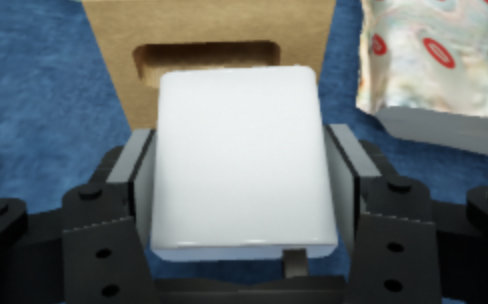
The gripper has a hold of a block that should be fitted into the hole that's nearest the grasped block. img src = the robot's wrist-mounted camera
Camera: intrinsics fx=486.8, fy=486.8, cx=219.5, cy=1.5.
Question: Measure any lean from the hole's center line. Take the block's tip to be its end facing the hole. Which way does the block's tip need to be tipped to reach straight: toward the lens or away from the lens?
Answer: Away from the lens, by 6.7°.
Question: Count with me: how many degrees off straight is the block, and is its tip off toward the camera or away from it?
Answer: 6.7 degrees, toward the camera.
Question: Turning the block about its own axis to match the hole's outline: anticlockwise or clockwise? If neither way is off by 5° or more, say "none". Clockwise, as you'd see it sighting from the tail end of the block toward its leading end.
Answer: none
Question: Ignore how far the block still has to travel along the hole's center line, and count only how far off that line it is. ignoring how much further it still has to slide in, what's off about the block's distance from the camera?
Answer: it's too close
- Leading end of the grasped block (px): (237, 85)
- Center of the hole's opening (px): (207, 65)
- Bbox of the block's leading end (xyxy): [157, 63, 316, 103]
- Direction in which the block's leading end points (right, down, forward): [-0.02, -0.82, 0.57]
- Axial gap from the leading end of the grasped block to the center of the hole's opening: 9.3 mm
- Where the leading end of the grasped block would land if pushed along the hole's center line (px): (236, 61)
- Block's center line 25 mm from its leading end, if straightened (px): (240, 156)
